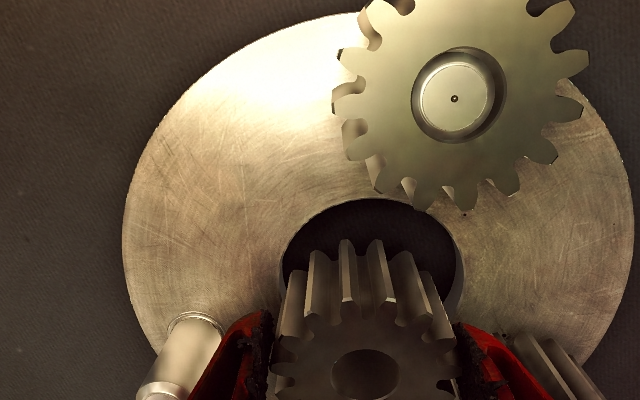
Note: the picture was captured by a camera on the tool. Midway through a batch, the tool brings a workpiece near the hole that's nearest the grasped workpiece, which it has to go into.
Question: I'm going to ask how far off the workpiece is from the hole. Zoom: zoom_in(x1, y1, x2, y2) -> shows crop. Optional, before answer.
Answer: zoom_in(220, 20, 600, 400)
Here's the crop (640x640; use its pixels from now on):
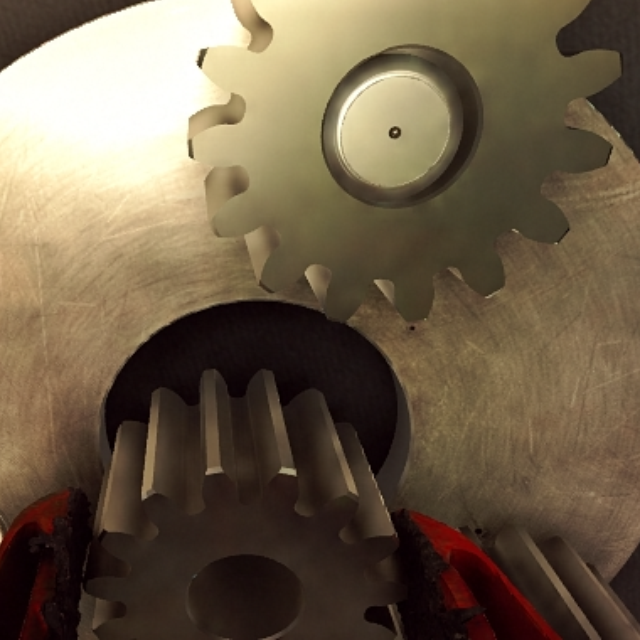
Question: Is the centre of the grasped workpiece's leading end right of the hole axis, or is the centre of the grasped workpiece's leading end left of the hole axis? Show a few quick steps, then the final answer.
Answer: Leading end at x=234, y=479, hole at x=253, y=446
Gap along the axis ≈ 1.2 mm
Pushed straight in, it lands at x=233, y=475
Its miss has a component of 23.5 px left
Scale that way ≈ 6.08 px/mm
Offset = 23.5 / 6.08 = 3.9 mm
Final answer: Left
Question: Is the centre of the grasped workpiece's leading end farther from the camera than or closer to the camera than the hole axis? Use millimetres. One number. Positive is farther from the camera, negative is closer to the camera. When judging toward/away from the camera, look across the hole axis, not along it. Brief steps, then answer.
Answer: Leading end at x=234, y=479, hole at x=253, y=446
Gap along the axis ≈ 1.2 mm
Pushed straight in, it lands at x=233, y=475
Its miss has a component of 26.6 px farther from the camera
Scale that way ≈ 5.16 px/mm
Offset = 26.6 / 5.16 = 5.2 mm
Final answer: 5.2
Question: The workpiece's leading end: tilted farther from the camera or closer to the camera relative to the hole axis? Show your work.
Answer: Leading end at x=234, y=479
20 mm back along its center line: x=242, y=571
If it were straight, that would be at x=242, y=567
The difference has a component of 4.0 px farther from the camera
At about 5.8 px/mm, that's 4.0 / 5.8 = 0.7 mm
Its back end leans asin(0.7 / 20) = 2° that way, so its leading end points closer to the camera
Final answer: Closer
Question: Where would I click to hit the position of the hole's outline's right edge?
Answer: x=412, y=429
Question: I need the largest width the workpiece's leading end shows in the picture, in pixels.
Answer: 259 px
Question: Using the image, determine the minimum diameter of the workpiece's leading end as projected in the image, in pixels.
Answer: 210 px
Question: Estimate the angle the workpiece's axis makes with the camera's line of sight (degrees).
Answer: 38 degrees
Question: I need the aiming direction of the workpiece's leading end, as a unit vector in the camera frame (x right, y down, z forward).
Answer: [0.03, -0.39, 0.92]
